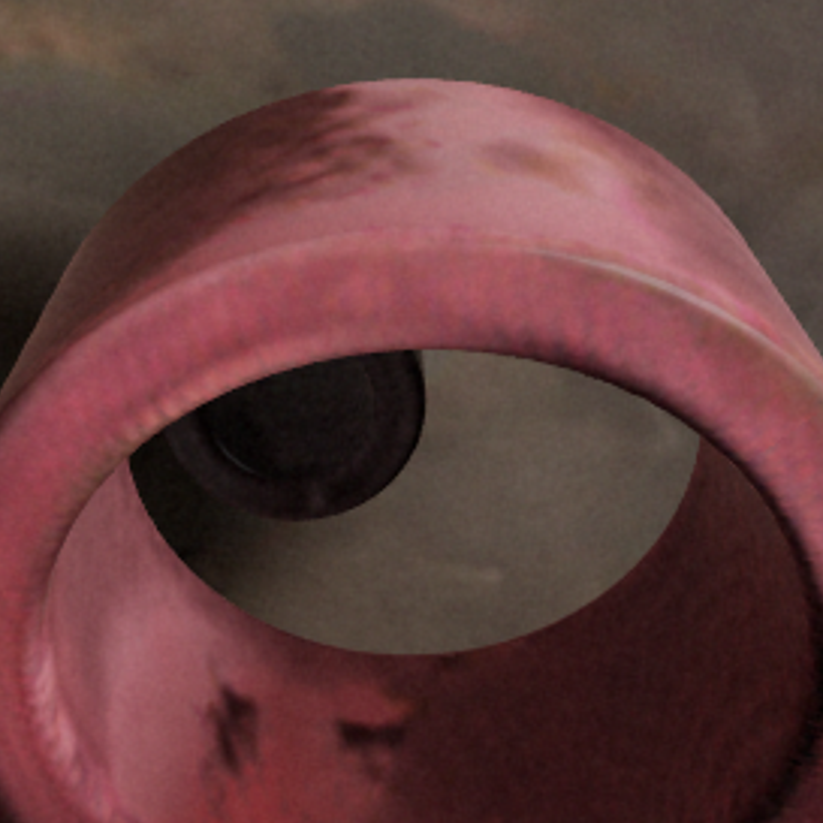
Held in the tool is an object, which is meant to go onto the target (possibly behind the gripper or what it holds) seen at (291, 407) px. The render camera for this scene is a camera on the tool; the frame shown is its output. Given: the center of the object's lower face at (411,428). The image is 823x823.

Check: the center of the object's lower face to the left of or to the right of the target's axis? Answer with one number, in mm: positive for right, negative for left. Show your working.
Leading end at (411,428), target at (291,407)
Gap along the axis ≈ 9.4 mm
Pushed straight on, it lands at (409,377)
Its miss has a component of 115.9 px right
Scale that way ≈ 9.79 px/mm
Offset = 115.9 / 9.79 = 11.8 mm
So: +11.8

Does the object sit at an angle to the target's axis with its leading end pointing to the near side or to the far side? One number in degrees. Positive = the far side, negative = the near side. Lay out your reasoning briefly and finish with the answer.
Leading end at (411,428)
20 mm back along its center line: (418,590)
If it were straight, that would be at (418,572)
The difference has a component of 18.7 px to the far side
At about 11.19 px/mm, that's 18.7 / 11.19 = 1.7 mm
Its rear end leans asin(1.7 / 20) = 5° that way, so its leading end points to the near side
So: -5

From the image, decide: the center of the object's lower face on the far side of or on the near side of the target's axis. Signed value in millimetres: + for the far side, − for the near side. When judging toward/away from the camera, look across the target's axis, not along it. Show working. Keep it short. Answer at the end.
Leading end at (411,428), target at (291,407)
Gap along the axis ≈ 9.4 mm
Pushed straight on, it lands at (409,377)
Its miss has a component of 36.7 px to the near side
Scale that way ≈ 8.78 px/mm
Offset = 36.7 / 8.78 = 4.2 mm
So: -4.2
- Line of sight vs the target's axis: 31°
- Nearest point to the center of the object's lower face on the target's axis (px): (283,460)
